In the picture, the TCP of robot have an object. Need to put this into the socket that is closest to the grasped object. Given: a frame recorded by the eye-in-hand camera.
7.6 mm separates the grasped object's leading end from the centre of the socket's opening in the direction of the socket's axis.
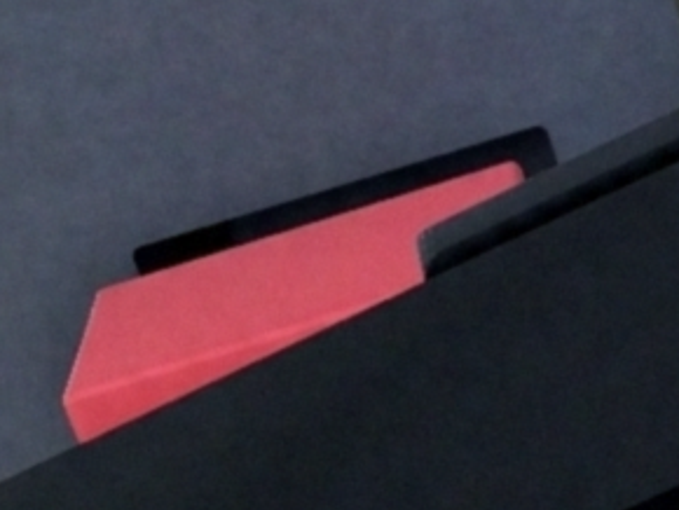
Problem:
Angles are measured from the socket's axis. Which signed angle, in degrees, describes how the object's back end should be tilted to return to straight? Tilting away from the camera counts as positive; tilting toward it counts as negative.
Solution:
+3.9°

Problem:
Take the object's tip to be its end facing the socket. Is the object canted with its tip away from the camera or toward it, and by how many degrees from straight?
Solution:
Tip away from the camera, 3.9°

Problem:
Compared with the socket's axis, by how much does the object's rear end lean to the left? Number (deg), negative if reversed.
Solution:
-1.4

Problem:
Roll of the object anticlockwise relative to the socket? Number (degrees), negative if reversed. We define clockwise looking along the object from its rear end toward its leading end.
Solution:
-0.4

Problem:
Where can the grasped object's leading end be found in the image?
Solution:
(339, 322)

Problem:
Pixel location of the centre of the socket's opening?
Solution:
(370, 283)

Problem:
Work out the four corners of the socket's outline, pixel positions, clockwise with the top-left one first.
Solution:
(129, 249), (545, 123), (608, 317), (205, 436)

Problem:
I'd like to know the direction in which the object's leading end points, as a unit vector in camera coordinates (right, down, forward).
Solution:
[-0.05, -0.28, 0.96]

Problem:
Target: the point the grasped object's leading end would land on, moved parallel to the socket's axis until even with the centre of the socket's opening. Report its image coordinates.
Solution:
(343, 279)
